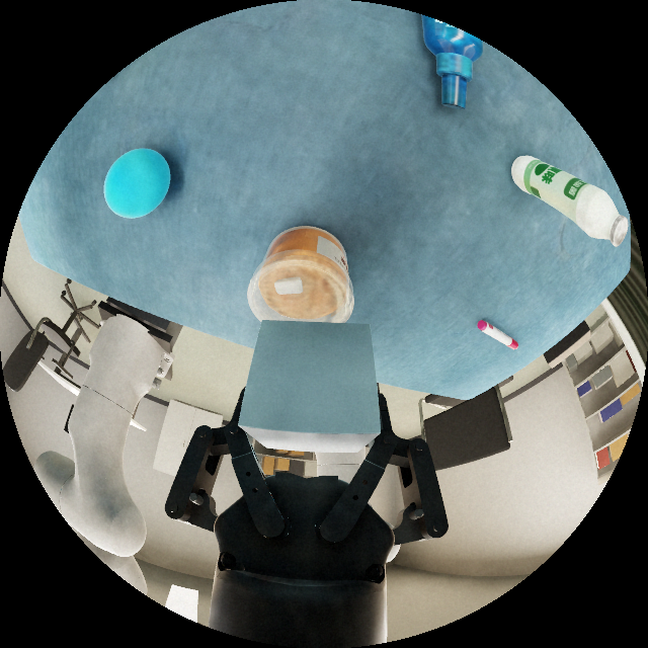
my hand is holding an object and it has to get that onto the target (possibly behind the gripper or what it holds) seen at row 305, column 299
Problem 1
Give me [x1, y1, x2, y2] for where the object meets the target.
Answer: [140, 150, 470, 480]
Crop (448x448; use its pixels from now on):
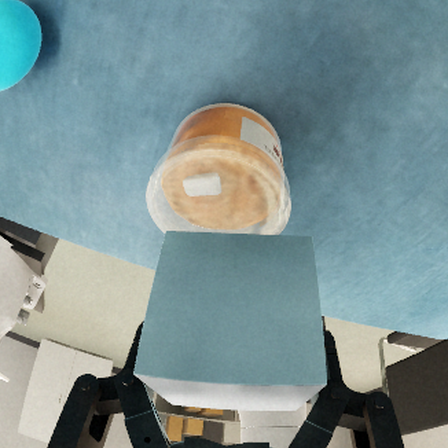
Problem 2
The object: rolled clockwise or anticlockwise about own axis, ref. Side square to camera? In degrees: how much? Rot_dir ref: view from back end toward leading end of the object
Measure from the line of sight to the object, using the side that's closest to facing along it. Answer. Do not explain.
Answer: Anticlockwise, 2°
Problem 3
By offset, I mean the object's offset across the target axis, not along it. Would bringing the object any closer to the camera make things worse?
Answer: No
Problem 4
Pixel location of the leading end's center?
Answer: [238, 273]
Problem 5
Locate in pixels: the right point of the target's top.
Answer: [289, 218]
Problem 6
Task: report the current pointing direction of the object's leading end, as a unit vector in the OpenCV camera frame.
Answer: [0.03, -0.76, 0.65]
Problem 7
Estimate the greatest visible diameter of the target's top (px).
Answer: 146 px
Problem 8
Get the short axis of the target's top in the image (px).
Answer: 106 px
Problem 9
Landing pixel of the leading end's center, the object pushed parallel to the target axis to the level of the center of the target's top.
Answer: [241, 231]
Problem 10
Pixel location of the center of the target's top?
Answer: [217, 210]
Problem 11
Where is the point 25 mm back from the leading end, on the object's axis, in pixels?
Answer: [236, 314]
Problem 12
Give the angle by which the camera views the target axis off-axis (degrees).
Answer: 45°
